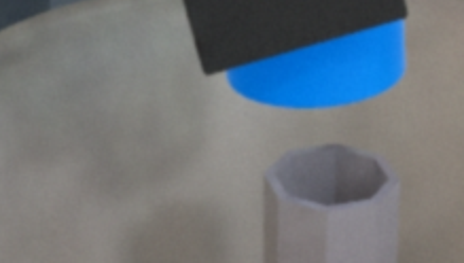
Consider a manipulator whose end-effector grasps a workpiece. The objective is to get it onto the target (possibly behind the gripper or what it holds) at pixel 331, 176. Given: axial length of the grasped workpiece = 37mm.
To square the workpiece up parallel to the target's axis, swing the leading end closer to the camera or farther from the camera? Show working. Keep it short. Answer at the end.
Leading end at [316, 71]
10 mm back along its center line: [311, 2]
If it were straight, that would be at [317, 3]
The difference has a component of 1.6 px farther from the camera
At about 3.17 px/mm, that's 1.6 / 3.17 = 0.5 mm
Its rear end leans asin(0.5 / 10) = 3° that way, so its leading end points closer to the camera
=> farther
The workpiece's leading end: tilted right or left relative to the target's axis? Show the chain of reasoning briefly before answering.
Leading end at [316, 71]
10 mm back along its center line: [311, 2]
If it were straight, that would be at [317, 3]
The difference has a component of 5.4 px left
At about 7.59 px/mm, that's 5.4 / 7.59 = 0.7 mm
Its rear end leans asin(0.7 / 10) = 4° that way, so its leading end points right
=> right
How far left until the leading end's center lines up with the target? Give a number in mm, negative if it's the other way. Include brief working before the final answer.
Leading end at [316, 71], target at [331, 176]
Gap along the axis ≈ 17.4 mm
Pushed straight on, it lands at [314, 183]
Its miss has a component of 17.0 px left
Scale that way ≈ 7.21 px/mm
Offset = 17.0 / 7.21 = 2.4 mm
=> -2.4
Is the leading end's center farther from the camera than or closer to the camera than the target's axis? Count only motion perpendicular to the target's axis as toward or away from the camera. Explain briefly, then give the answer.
Leading end at [316, 71], target at [331, 176]
Gap along the axis ≈ 17.4 mm
Pushed straight on, it lands at [314, 183]
Its miss has a component of 7.9 px closer to the camera
Scale that way ≈ 3.61 px/mm
Offset = 7.9 / 3.61 = 2.2 mm
=> closer
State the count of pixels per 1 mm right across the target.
7.2
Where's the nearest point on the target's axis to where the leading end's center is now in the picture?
[333, 64]
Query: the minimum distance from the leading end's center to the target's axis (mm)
3.2 mm
